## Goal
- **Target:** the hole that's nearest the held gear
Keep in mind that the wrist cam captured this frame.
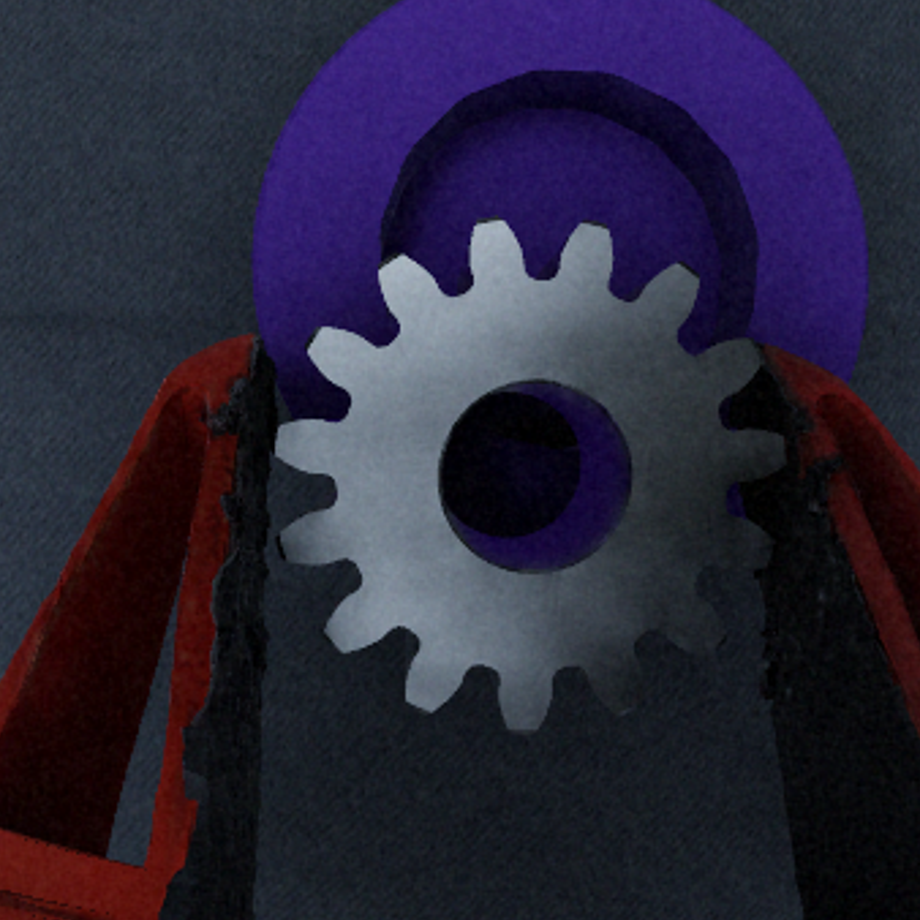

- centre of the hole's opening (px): (573, 254)
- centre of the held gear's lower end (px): (507, 464)
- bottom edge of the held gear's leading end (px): (507, 668)
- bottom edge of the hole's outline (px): (578, 450)
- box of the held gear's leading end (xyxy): [300, 260, 706, 666]
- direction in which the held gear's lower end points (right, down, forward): [0.05, 0.20, 0.98]
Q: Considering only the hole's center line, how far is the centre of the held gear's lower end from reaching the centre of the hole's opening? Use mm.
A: Can't tell exactly from nearly end-on: probably 2 to 16 mm. A look from the side would settle it.
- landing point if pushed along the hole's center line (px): (502, 463)
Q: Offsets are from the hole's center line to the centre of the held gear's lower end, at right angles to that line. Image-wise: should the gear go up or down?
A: Up
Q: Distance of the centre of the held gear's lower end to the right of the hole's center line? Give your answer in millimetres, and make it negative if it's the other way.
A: -8.3
